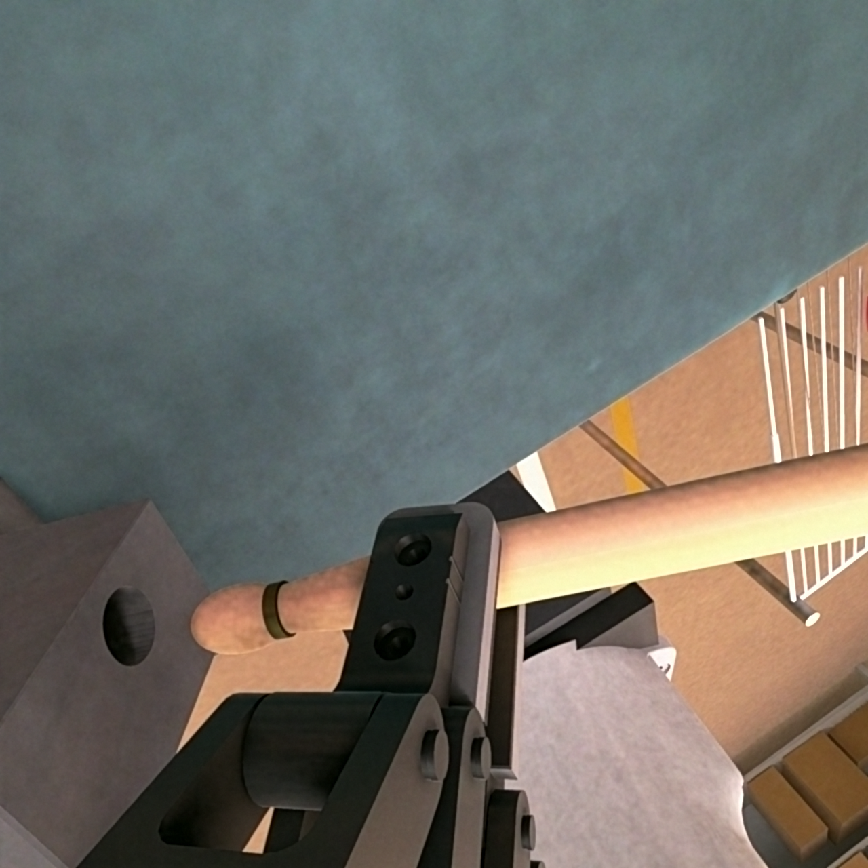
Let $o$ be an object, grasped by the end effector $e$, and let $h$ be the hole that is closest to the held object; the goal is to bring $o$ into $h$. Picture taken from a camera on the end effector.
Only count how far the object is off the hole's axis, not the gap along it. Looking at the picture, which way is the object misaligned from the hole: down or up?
Down
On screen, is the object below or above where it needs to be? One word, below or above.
below
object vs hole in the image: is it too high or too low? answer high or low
low
